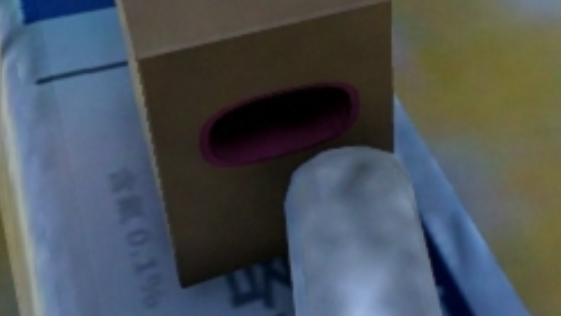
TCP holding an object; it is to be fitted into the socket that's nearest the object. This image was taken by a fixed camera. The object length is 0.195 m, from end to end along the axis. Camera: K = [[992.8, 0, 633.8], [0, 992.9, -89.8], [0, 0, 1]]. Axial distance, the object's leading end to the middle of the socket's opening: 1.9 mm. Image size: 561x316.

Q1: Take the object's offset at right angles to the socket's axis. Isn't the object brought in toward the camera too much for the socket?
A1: No
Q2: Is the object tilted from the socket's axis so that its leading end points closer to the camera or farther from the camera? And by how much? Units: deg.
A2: Closer, 5°
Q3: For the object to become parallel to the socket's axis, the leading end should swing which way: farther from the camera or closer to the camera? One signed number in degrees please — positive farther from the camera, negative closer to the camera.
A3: 5
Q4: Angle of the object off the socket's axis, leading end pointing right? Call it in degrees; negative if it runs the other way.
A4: 12
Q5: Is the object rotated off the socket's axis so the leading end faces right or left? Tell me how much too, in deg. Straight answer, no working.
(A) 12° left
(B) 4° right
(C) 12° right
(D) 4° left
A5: C
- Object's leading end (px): [343, 152]
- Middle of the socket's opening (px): [282, 123]
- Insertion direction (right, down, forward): [-0.50, -0.51, 0.70]
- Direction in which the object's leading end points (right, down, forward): [-0.31, -0.64, 0.70]
